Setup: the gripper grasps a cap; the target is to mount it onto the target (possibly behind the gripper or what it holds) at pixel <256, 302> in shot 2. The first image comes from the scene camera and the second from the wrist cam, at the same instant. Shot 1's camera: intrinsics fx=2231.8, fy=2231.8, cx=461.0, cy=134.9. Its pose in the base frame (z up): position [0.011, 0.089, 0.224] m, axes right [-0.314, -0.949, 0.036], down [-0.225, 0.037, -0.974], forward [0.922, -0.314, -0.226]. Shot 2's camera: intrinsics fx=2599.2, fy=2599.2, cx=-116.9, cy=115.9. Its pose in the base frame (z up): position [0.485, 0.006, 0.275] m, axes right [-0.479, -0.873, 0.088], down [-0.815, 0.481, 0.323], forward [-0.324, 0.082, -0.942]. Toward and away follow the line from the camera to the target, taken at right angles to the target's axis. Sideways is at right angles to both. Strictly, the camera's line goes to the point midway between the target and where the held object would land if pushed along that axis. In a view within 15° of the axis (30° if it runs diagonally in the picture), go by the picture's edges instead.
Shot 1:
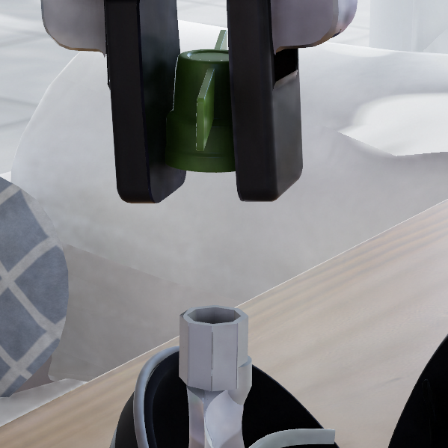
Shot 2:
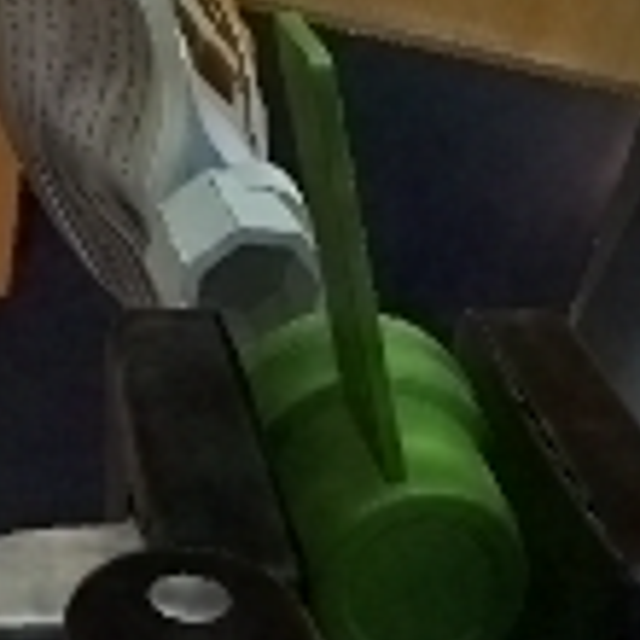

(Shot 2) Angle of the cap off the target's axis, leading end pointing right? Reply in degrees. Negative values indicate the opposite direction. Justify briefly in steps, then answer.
Leading end at [333, 436]
20 mm back along its center line: [425, 592]
If it were straight, that would be at [422, 590]
The difference has a component of 1.9 px right
At about 17.56 px/mm, that's 1.9 / 17.56 = 0.1 mm
Its tail end leans asin(0.1 / 20) = 0° that way
Answer: 0

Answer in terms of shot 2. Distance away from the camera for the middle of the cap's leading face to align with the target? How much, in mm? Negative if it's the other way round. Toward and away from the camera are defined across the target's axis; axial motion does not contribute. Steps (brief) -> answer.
Shot 2: leading end at [333, 436], target at [256, 302]
Shot 1: leading end at [212, 162], target at [214, 315]
Let g be the gap along the axis, d the offset away from shot 2's camera, and s the offset to the right in shot 2
s ≈ 0.0 mm
In shot 2 it looks 9.9 mm out along the axis: 0.45 g + 0.9 d = 9.9
In shot 1 it looks 27.9 mm out along the axis: 0.95 g - 0.3 d + 0.07 s = 27.9
Solving: g = 28.4 mm, d = -3.2 mm
Answer: 3.2

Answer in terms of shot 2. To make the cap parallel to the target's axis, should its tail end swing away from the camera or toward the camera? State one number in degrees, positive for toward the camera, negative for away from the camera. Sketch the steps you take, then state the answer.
If it were straight, the cap would be seen about 30° from end-on
It's seen about 31° from end-on
Its tail end leans 31 - 30 = 1° away from the camera, so its leading end points toward the camera
Answer: 1
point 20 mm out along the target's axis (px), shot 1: [215, 210]
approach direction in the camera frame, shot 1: [-0.04, 0.97, 0.23]
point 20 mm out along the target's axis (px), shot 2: [322, 417]
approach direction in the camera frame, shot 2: [-0.09, -0.32, 0.94]
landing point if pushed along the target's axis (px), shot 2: [238, 270]
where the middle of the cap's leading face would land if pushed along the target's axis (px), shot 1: [210, 310]

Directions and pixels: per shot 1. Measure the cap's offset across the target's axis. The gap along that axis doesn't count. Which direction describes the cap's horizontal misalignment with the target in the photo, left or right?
Left
